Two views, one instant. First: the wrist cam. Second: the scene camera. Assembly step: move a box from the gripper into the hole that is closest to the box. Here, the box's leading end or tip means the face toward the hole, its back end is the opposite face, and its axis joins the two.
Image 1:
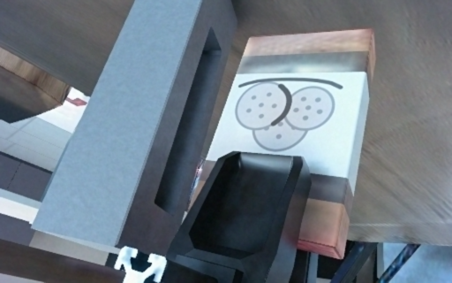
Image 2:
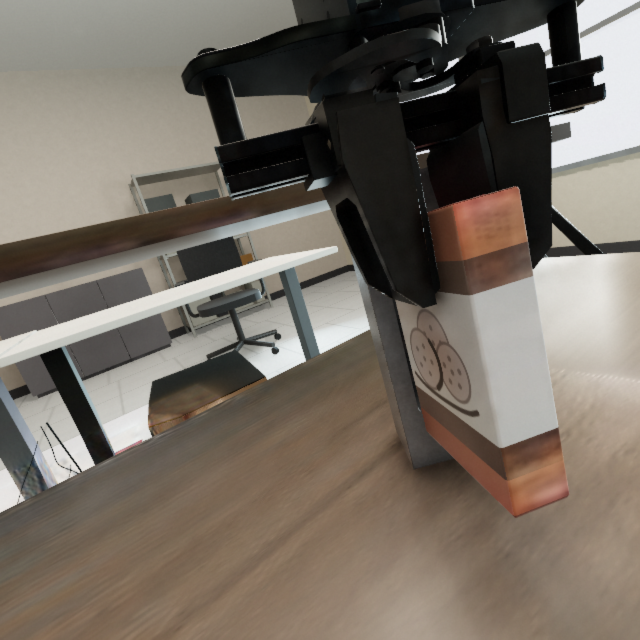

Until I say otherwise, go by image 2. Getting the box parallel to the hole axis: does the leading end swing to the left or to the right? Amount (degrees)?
right, 6.9°

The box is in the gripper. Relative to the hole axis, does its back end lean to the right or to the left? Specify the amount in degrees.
right, 6.9°

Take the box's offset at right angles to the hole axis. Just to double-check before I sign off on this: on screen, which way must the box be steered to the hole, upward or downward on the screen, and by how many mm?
Downward, 0.9 mm

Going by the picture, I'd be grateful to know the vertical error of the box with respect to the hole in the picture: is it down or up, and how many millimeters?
Up, 0.9 mm

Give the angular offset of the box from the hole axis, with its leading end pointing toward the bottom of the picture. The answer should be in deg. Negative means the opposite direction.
6.4

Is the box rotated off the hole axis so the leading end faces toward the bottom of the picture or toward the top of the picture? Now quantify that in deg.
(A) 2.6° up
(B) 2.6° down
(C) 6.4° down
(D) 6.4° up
C
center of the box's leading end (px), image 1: (229, 124)
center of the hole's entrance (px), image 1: (193, 114)
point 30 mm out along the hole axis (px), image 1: (269, 119)
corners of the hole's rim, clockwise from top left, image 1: (211, 24), (222, 52), (174, 217), (153, 203)
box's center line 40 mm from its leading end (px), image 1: (338, 131)
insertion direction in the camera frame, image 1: [-0.94, -0.08, 0.34]
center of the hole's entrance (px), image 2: (420, 322)
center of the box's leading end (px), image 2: (424, 330)
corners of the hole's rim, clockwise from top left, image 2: (376, 230), (421, 217), (458, 402), (419, 413)
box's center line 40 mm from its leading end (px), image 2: (498, 358)
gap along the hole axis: 14.4 mm
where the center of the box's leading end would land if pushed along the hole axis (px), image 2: (412, 320)
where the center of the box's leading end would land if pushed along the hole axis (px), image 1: (195, 122)

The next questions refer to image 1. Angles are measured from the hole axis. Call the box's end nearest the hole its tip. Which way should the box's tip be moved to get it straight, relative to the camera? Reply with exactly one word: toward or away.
toward

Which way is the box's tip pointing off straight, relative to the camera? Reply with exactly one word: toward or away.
away
